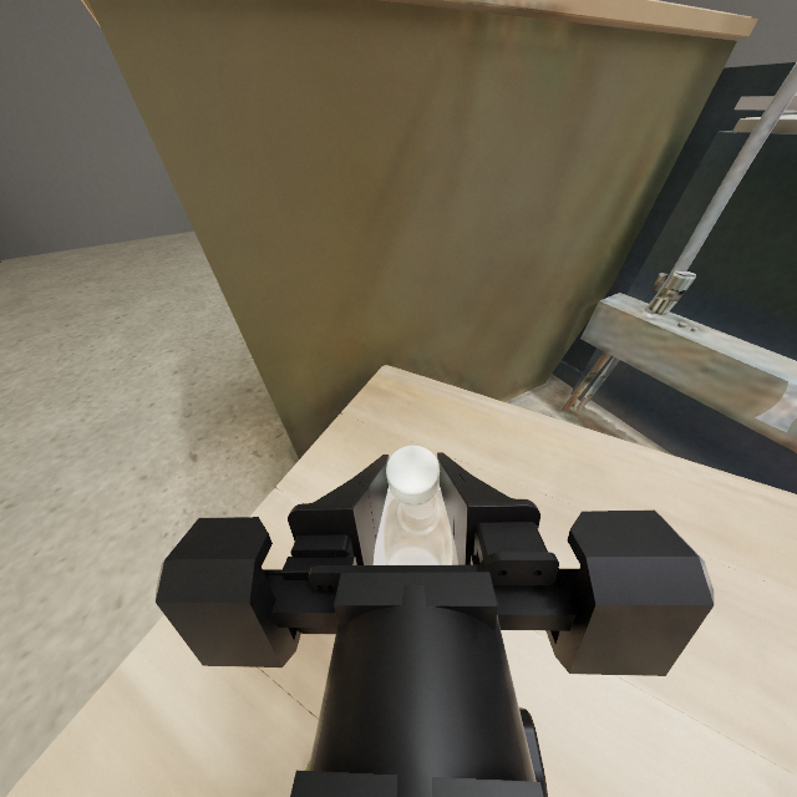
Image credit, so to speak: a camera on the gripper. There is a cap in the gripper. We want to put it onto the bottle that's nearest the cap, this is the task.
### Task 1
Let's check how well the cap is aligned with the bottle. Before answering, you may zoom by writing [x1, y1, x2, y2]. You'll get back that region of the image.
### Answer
[330, 410, 460, 540]
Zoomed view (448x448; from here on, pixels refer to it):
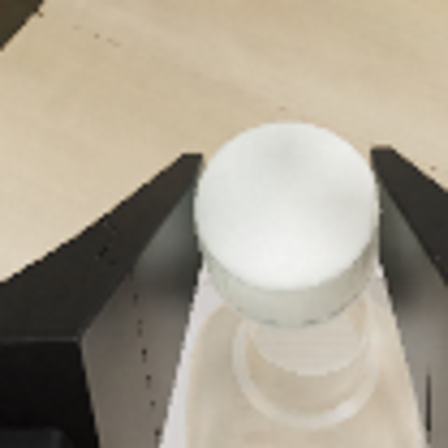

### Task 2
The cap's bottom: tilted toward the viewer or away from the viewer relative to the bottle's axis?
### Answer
away

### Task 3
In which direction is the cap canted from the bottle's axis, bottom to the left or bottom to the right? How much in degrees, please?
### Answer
3 deg right

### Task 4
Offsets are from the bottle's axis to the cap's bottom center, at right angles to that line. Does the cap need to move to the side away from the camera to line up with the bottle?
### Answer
No

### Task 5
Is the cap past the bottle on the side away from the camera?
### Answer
Yes

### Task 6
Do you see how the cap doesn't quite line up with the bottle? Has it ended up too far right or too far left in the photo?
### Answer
It's ended up too far left.

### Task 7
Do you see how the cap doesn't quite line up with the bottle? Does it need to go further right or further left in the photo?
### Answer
It needs to go further right.

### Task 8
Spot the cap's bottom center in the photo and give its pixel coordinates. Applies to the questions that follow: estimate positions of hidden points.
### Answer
x=290, y=245

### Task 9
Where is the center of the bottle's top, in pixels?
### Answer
x=309, y=310

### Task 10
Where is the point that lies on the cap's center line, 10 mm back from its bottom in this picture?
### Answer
x=288, y=222

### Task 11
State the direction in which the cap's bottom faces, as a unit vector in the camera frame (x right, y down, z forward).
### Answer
[0.08, 0.64, 0.76]

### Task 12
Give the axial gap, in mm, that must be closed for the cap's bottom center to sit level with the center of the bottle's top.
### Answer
13 mm

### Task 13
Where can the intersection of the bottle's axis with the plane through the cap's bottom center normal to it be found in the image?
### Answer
x=311, y=278

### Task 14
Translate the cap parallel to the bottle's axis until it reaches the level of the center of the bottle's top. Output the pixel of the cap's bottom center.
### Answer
x=289, y=278

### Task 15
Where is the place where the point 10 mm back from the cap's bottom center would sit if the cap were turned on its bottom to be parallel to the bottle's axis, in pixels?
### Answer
x=291, y=217
